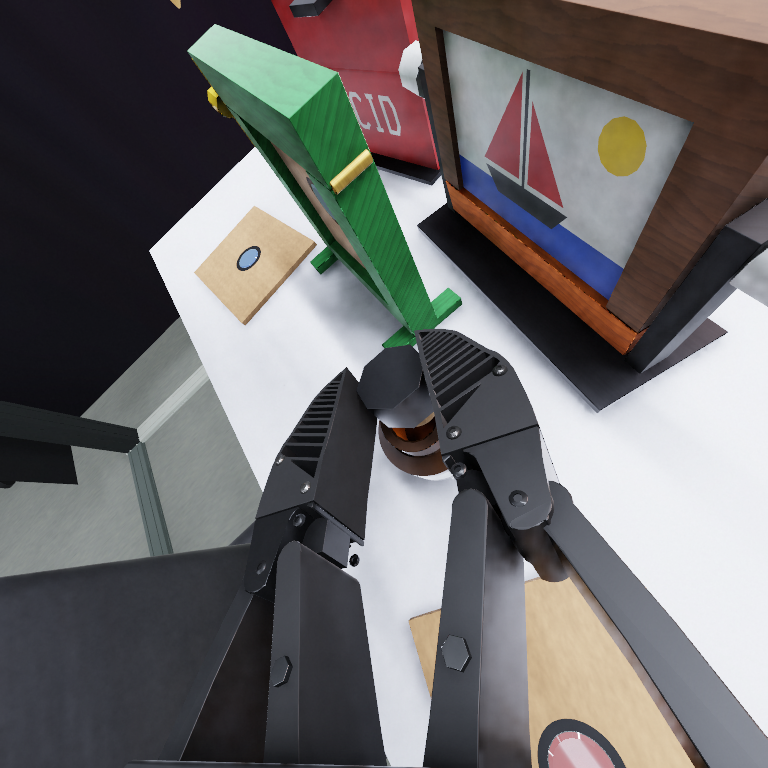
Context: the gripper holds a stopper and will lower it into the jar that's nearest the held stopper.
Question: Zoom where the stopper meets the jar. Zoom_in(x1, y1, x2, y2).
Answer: zoom_in(360, 340, 470, 450)
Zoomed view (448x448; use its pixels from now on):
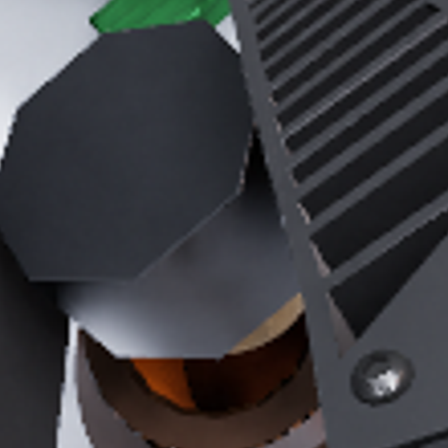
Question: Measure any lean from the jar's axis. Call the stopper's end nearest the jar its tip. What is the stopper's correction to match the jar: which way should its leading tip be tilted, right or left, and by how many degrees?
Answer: Left, 10 degrees
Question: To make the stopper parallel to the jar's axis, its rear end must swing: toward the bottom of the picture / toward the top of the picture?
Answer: down
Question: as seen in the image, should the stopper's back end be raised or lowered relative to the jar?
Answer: it should be lowered.
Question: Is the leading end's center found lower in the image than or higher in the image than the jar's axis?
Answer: higher
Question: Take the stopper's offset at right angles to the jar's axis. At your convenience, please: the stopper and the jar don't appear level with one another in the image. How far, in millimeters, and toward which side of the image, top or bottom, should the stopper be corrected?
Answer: Toward the bottom, 2.6 mm
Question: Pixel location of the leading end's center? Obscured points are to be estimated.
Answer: (241, 277)
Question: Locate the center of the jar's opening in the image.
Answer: (213, 311)
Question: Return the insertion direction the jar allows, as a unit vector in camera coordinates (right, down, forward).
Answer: [0.36, 0.34, 0.87]
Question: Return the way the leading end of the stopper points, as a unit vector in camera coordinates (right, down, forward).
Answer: [0.50, 0.50, 0.70]
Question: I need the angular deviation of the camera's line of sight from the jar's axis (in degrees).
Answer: 22°
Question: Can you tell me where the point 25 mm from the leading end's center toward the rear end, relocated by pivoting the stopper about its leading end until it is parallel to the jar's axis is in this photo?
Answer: (174, 206)
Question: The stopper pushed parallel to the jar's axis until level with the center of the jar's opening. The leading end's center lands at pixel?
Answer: (250, 286)
